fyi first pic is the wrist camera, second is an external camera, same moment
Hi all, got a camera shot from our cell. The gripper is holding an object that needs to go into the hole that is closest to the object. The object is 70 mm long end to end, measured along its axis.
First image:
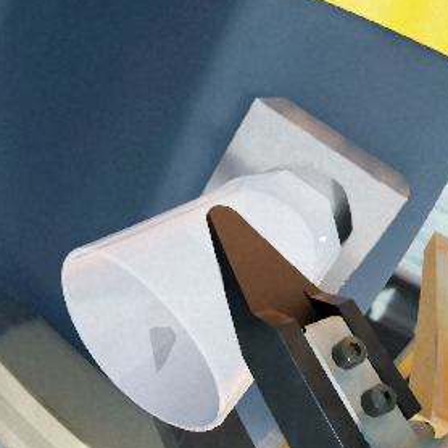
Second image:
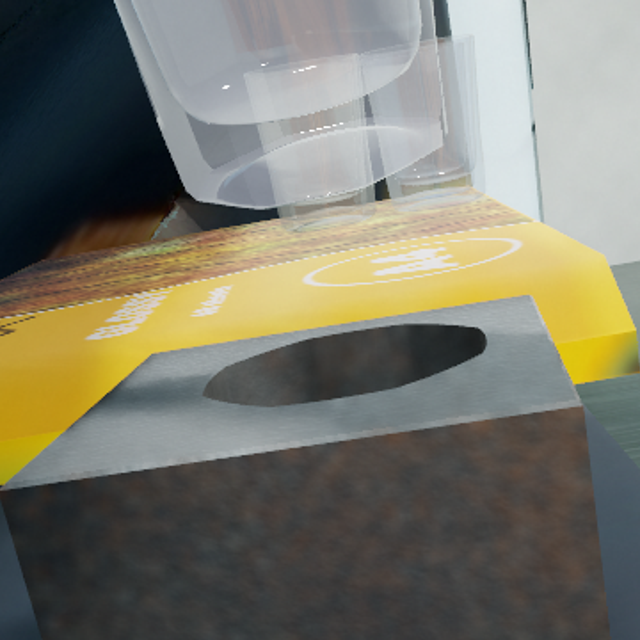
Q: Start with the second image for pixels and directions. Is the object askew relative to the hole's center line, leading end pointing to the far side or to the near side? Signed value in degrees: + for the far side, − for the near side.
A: 13
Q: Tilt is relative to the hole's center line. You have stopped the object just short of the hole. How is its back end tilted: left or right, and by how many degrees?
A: Left, 4°
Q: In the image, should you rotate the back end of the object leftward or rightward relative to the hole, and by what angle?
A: Rightward, 4°
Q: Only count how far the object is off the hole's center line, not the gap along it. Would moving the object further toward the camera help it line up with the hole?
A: Yes
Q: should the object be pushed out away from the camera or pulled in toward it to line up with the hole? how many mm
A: pulled in toward the camera, 8 mm
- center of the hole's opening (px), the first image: (297, 217)
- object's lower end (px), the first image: (284, 225)
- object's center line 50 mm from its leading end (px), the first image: (187, 306)
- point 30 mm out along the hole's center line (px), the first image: (270, 240)
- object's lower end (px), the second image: (322, 163)
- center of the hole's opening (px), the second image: (346, 360)
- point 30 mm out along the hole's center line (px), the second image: (310, 168)
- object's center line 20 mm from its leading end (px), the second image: (288, 32)
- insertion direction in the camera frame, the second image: [0.17, 0.94, 0.29]
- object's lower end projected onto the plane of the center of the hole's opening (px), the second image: (356, 348)
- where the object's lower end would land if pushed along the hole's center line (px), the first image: (309, 204)
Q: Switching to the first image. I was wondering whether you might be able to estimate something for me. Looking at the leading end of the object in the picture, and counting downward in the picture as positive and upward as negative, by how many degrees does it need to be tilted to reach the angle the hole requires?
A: +10°
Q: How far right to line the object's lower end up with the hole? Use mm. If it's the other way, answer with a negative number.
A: -5
